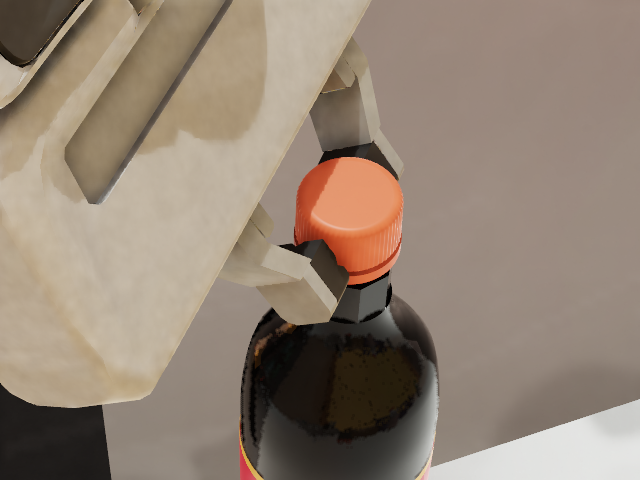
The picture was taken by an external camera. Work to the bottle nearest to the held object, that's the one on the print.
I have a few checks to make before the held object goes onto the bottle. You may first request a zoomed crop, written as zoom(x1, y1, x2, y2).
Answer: zoom(260, 150, 450, 340)
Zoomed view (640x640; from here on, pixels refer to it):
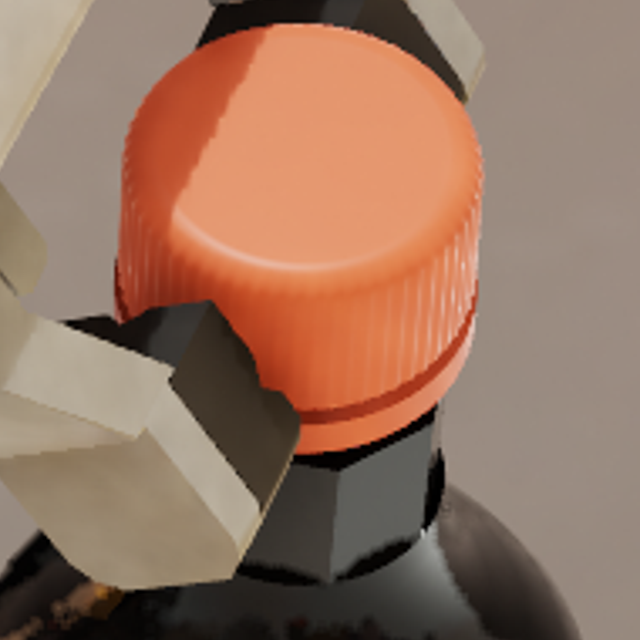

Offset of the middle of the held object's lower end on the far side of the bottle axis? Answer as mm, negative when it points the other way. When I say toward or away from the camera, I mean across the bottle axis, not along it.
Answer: 3.0

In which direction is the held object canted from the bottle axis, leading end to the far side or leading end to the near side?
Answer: Far side

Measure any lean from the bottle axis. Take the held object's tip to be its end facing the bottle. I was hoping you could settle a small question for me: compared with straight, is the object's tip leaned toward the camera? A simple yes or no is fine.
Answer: No
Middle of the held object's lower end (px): (294, 312)
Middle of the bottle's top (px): (305, 357)
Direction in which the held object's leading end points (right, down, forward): [-0.02, 0.62, 0.78]
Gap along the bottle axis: 2.2 mm
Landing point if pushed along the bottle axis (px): (292, 329)
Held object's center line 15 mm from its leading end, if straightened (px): (302, 191)
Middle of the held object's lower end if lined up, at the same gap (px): (306, 340)
